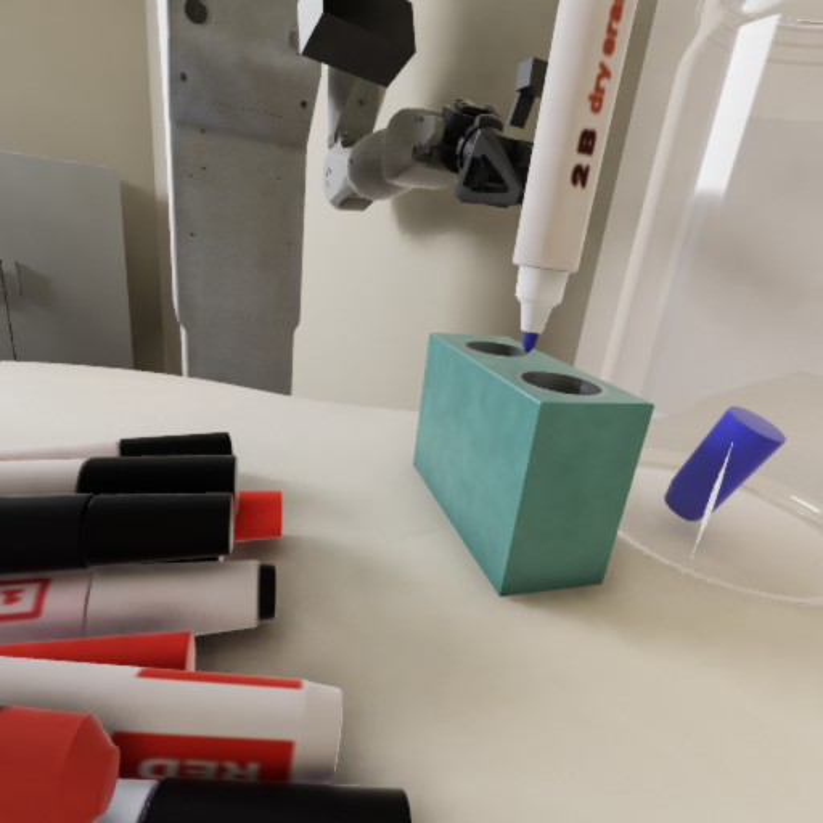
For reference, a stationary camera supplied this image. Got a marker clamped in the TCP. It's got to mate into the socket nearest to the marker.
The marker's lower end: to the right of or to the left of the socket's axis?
Left
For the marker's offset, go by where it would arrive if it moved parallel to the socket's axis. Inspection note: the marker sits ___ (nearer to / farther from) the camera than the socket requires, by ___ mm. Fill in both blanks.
Farther from, 6.1 mm
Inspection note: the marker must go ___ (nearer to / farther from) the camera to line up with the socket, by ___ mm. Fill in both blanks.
Nearer to, 6.1 mm
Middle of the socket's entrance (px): (560, 382)
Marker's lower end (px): (527, 352)
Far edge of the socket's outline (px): (561, 374)
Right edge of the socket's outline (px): (602, 390)
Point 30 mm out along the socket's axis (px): (586, 269)
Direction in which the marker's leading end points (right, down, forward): [-0.12, 0.94, 0.33]
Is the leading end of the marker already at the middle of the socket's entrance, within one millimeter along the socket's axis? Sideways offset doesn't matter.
No
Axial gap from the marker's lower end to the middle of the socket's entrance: 5.6 mm
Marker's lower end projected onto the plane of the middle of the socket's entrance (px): (523, 370)
